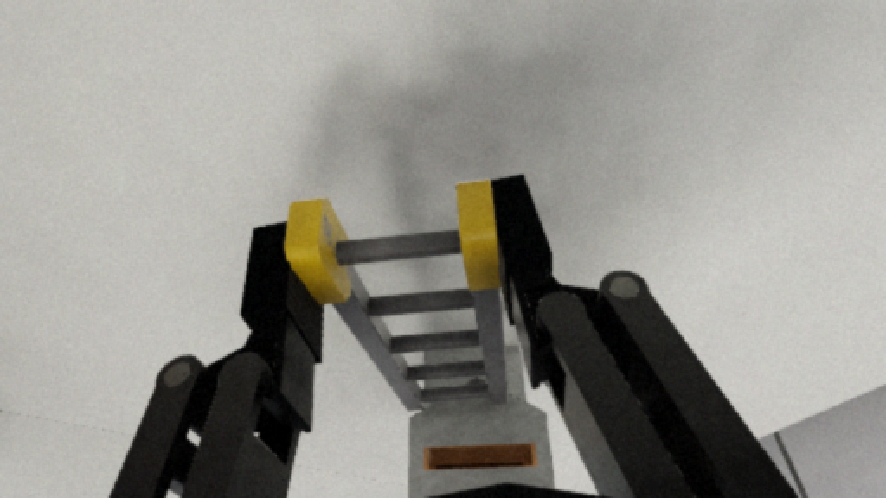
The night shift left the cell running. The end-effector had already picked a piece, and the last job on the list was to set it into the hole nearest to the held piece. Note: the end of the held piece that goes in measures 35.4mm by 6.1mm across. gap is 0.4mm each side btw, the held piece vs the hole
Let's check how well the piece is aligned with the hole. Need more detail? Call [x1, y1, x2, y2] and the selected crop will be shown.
[260, 128, 630, 498]
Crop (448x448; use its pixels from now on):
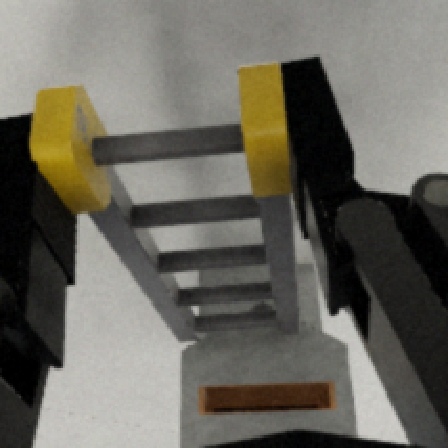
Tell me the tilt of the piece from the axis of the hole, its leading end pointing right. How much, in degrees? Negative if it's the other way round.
4
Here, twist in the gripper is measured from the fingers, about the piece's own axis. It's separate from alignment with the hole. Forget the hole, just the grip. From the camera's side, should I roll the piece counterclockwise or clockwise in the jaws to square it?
counterclockwise
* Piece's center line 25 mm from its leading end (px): (232, 309)
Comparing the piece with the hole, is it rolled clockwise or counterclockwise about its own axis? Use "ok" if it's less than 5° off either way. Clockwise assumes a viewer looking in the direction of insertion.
ok
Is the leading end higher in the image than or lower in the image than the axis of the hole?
Higher
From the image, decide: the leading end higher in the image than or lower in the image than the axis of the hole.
Higher
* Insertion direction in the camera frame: [0.05, 0.51, 0.86]
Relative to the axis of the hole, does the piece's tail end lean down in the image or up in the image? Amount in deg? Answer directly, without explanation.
0°
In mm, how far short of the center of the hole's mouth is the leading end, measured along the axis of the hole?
Unclear from nearly end-on: roughly 0 to 20 mm. A look from the side would help.
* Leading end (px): (241, 334)
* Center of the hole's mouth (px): (266, 397)
